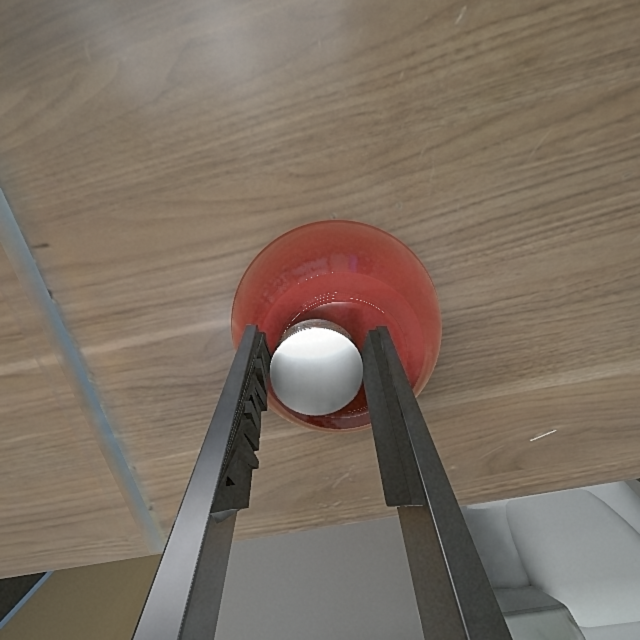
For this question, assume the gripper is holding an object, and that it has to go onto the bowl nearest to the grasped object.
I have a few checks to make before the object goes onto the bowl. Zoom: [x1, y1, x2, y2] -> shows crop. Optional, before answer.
[130, 200, 430, 500]
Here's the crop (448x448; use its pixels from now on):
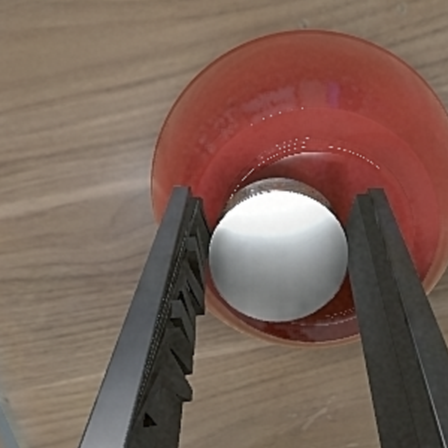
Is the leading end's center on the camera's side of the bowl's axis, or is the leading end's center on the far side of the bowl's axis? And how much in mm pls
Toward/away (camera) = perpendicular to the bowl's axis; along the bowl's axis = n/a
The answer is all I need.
4.6 mm to the camera's side
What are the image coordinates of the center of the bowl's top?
x=314, y=237
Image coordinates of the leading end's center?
x=277, y=240
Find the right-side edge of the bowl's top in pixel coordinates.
x=403, y=230
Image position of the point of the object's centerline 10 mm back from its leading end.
x=279, y=254
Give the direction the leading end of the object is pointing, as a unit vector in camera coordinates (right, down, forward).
[-0.05, -0.20, 0.98]
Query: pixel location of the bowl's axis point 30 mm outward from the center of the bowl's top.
x=325, y=284
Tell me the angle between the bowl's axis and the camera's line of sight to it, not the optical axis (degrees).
23
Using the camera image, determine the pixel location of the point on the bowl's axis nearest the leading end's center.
x=317, y=251
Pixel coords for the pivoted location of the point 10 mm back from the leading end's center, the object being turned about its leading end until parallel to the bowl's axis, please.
x=276, y=254
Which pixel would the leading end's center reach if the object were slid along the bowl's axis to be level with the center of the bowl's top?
x=279, y=226
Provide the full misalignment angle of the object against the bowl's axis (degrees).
4
